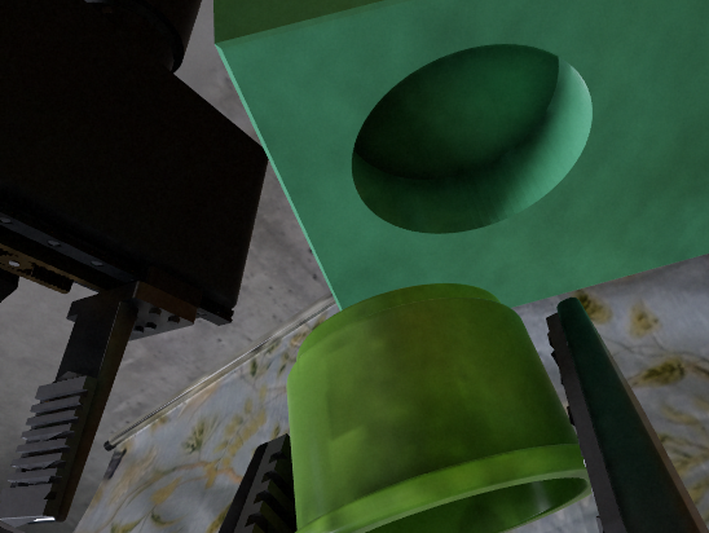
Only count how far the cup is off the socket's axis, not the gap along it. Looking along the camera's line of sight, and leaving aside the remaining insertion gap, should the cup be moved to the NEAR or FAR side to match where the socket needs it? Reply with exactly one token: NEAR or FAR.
NEAR
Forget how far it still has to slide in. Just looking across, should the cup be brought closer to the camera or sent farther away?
closer
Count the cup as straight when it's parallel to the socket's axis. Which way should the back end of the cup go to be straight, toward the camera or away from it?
Toward the camera, by 4°.
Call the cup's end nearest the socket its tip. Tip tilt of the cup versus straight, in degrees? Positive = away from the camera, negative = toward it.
-4°
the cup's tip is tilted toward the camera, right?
yes
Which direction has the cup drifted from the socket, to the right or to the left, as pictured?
It has drifted to the left.
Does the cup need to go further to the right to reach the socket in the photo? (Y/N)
Y
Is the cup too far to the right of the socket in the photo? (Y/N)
N
